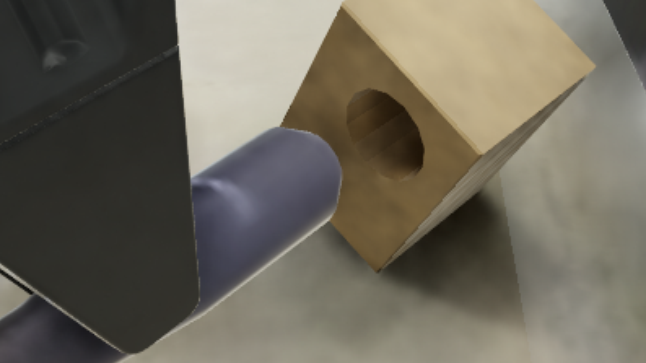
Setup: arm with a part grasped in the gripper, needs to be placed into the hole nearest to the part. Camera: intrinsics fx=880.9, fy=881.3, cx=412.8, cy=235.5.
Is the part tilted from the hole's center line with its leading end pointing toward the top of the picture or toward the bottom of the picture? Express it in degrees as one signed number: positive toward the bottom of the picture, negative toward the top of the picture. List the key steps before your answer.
Leading end at (318, 160)
30 mm back along its center line: (157, 272)
If it were straight, that would be at (156, 267)
The difference has a component of 4.5 px toward the bottom of the picture
At about 7.84 px/mm, that's 4.5 / 7.84 = 0.6 mm
Its rear end leans asin(0.6 / 30) = 1° that way, so its leading end points toward the top of the picture
Final answer: -1
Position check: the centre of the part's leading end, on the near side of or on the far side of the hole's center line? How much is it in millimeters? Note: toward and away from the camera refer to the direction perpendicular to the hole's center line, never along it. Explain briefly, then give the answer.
Leading end at (318, 160), hole at (384, 136)
Gap along the axis ≈ 17.6 mm
Pushed straight in, it lands at (394, 110)
Its miss has a component of 22.8 px to the near side
Scale that way ≈ 3.89 px/mm
Offset = 22.8 / 3.89 = 5.9 mm
Final answer: near side, 5.9 mm
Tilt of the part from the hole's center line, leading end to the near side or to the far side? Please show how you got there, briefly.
Leading end at (318, 160)
30 mm back along its center line: (157, 272)
If it were straight, that would be at (156, 267)
The difference has a component of 2.6 px to the far side
At about 3.0 px/mm, that's 2.6 / 3.0 = 0.9 mm
Its rear end leans asin(0.9 / 30) = 2° that way, so its leading end points to the near side
Final answer: near side
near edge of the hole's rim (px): (412, 117)
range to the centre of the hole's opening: 14.7 cm
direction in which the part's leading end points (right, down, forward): [0.63, -0.53, 0.57]
